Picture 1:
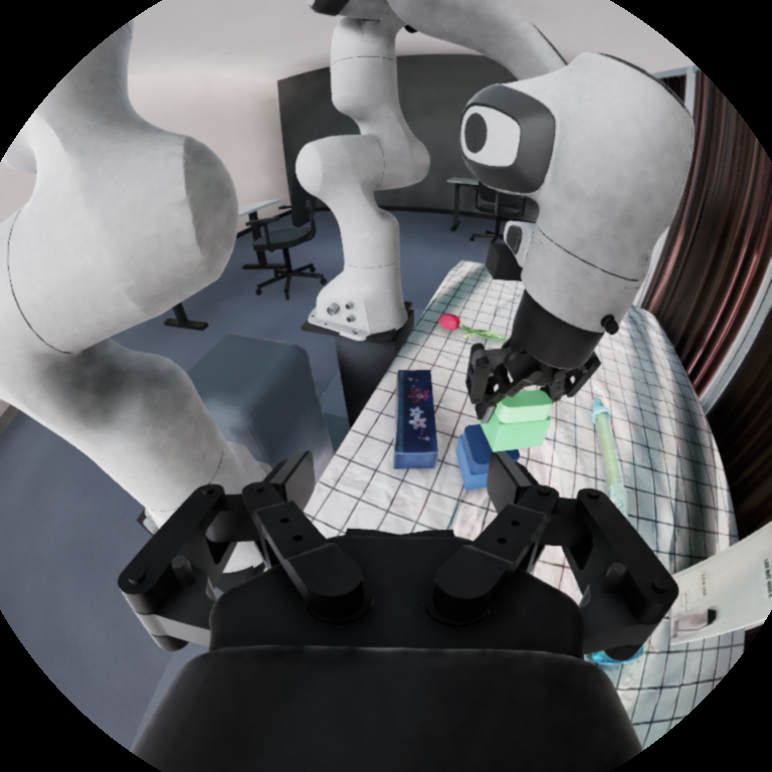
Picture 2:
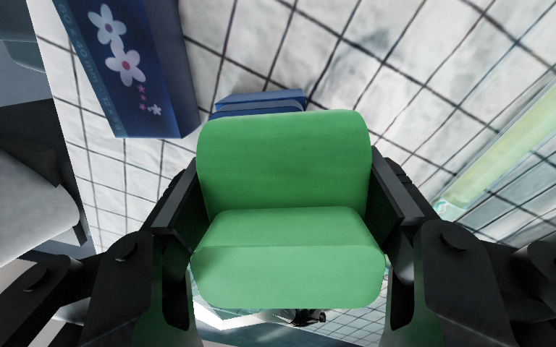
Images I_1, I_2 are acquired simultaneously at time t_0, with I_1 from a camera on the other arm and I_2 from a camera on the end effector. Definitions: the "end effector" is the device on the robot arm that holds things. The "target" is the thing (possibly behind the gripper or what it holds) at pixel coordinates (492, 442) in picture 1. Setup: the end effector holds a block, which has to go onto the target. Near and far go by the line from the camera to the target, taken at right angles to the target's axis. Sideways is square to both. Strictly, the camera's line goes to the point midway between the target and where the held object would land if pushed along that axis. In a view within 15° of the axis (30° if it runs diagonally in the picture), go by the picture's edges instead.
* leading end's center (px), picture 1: (508, 431)
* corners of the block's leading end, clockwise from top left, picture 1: (476, 416), (521, 413), (542, 445), (492, 452)
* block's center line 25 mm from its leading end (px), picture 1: (513, 414)
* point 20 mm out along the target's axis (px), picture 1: (495, 431)
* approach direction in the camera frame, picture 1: [0.03, 0.73, 0.68]
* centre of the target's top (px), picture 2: (260, 154)
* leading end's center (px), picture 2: (284, 169)
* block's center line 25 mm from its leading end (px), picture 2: (284, 189)
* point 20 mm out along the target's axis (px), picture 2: (256, 170)
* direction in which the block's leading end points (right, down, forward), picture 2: [0.05, -0.37, 0.93]
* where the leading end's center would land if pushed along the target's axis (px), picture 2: (285, 154)
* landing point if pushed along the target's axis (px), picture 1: (504, 440)
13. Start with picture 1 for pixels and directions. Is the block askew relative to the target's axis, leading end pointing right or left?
right
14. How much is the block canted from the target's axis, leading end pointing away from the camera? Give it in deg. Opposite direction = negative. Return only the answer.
-10
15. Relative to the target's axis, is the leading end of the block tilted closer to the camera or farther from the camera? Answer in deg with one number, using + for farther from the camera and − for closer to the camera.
-10
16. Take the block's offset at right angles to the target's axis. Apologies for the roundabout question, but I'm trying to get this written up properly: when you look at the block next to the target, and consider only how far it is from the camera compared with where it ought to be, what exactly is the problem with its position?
It's too far from the camera
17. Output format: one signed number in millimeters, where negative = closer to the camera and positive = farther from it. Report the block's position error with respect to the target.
8.7
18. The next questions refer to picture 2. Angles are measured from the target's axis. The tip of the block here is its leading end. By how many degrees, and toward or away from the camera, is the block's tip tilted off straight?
11 degrees, away from the camera.
